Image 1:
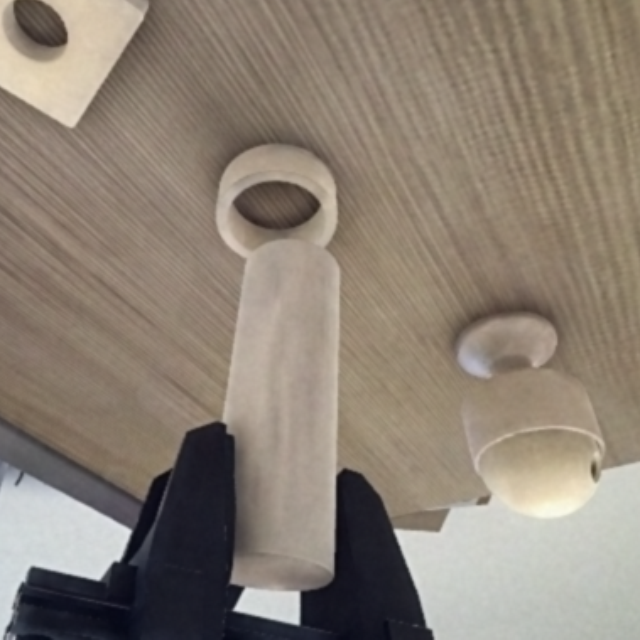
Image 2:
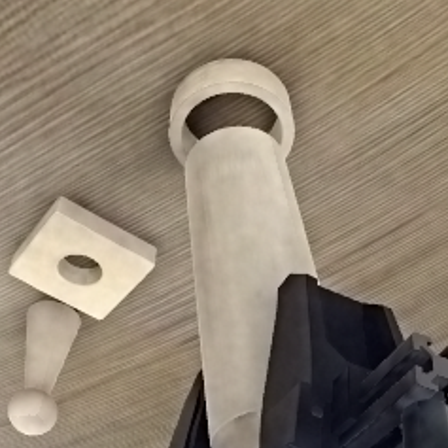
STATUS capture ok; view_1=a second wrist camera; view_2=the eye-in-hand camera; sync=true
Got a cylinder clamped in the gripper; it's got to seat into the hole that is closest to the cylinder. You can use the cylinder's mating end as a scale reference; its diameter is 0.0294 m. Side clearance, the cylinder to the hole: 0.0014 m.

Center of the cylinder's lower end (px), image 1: x=292, y=270
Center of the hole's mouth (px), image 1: x=276, y=221
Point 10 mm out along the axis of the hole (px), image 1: x=275, y=241
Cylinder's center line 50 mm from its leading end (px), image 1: x=280, y=413
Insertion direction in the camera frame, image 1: [0.04, -0.73, 0.68]
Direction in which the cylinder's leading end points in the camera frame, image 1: [0.09, -0.78, 0.61]
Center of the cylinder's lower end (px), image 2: x=234, y=164
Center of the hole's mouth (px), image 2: x=231, y=136
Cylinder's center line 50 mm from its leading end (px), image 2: x=258, y=294
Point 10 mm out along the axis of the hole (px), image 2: x=232, y=154
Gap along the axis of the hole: 23 mm
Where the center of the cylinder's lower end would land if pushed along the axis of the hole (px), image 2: x=232, y=121
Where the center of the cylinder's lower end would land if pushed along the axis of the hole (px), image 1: x=292, y=222

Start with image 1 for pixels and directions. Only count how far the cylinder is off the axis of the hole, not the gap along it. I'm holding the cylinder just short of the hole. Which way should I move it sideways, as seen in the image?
Left.

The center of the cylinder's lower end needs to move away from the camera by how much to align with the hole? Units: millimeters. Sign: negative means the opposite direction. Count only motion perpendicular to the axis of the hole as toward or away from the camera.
0

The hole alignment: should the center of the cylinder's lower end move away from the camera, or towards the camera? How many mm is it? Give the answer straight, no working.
0 mm

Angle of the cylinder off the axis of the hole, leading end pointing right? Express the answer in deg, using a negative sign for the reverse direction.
3

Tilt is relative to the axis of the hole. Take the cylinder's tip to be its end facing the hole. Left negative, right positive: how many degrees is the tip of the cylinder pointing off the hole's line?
3°

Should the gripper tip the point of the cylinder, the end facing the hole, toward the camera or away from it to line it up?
Away from it

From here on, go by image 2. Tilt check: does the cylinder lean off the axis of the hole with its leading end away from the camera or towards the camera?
Towards

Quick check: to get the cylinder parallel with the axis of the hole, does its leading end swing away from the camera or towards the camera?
Away
